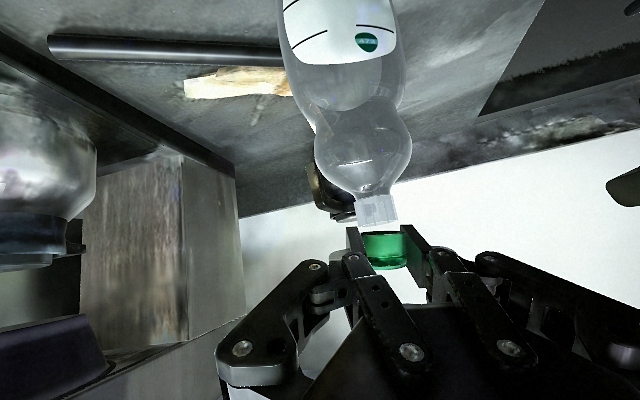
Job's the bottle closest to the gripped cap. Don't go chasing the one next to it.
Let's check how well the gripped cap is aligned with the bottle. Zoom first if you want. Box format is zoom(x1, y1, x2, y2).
zoom(320, 200, 420, 300)
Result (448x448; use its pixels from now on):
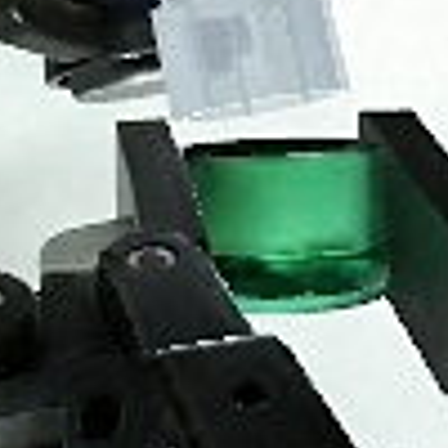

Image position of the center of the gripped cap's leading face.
(267, 145)

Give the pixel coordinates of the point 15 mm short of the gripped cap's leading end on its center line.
(275, 255)

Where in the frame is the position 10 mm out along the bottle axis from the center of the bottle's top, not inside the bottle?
(276, 178)

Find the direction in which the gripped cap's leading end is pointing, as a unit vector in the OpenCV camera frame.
[-0.06, -1.00, 0.05]

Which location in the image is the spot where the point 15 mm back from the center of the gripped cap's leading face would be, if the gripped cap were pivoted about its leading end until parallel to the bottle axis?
(290, 256)

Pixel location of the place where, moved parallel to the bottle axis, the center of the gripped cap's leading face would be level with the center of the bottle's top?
(259, 106)

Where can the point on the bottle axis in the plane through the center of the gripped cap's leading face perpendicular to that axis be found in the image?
(269, 146)

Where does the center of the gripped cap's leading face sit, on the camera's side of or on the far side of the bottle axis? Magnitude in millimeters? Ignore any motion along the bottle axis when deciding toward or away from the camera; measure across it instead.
Hard to tell from this view: somewhere between 19.0 mm to the camera's side and 10.0 mm to the far side. A closer look or another angle would help.

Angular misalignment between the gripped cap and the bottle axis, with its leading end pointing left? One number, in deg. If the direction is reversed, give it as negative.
-8

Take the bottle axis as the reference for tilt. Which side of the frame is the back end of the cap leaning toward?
Left

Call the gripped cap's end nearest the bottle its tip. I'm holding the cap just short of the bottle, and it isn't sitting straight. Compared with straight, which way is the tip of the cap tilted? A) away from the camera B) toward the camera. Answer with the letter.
B

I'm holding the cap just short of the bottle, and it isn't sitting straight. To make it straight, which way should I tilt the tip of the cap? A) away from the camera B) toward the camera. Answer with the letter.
A
